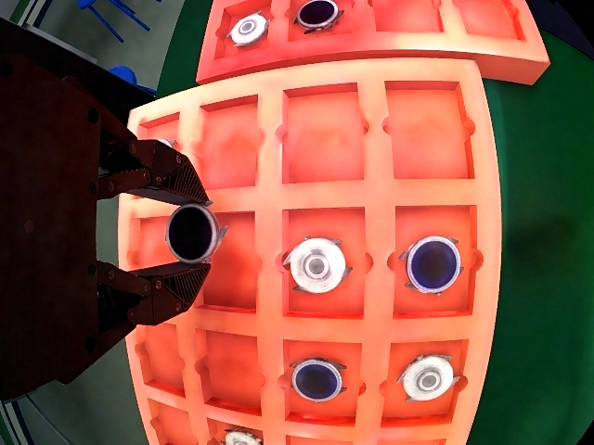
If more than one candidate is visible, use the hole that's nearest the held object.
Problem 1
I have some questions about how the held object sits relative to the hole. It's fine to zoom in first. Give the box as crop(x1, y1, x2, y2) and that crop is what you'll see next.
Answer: crop(80, 120, 350, 390)
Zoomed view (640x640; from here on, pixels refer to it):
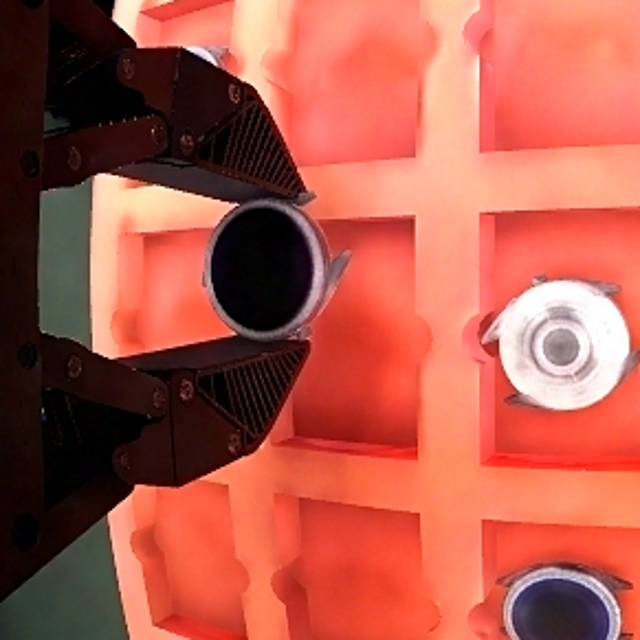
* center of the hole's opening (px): x=335, y=338
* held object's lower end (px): x=276, y=269
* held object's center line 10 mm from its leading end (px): x=259, y=269
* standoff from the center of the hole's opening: 29.2 mm
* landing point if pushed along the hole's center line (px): x=326, y=269
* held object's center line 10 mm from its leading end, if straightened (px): x=256, y=269
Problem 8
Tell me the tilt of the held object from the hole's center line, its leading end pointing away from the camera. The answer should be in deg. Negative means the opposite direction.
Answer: 6
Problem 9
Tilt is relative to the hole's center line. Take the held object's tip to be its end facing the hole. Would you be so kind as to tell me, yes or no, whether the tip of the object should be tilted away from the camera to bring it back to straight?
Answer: No
